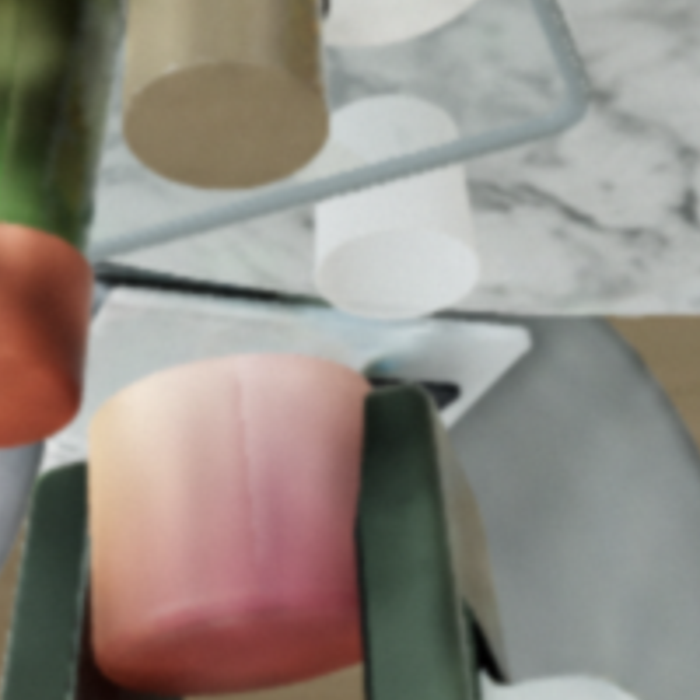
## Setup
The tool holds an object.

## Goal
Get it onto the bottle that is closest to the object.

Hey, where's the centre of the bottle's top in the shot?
(226, 130)
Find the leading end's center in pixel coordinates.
(232, 417)
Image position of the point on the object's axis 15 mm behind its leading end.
(253, 595)
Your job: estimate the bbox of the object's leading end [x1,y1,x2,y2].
[87, 352, 374, 474]
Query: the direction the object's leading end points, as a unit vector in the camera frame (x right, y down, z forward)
[-0.14, -0.78, 0.61]
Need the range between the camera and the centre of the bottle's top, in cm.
14.6 cm
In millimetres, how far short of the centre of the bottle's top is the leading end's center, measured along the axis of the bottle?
31.8 mm
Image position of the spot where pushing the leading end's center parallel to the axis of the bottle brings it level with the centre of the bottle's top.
(232, 128)
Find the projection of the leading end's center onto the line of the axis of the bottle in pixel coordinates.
(224, 419)
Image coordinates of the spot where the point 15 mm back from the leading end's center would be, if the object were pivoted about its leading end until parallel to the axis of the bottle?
(232, 592)
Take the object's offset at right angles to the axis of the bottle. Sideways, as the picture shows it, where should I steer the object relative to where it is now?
Further left
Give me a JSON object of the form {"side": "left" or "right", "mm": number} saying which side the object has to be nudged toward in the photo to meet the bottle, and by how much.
{"side": "left", "mm": 0.7}
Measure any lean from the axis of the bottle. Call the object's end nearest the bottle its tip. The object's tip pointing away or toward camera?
toward
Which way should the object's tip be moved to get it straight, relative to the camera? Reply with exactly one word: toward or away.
away
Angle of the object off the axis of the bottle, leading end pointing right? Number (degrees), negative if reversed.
-6
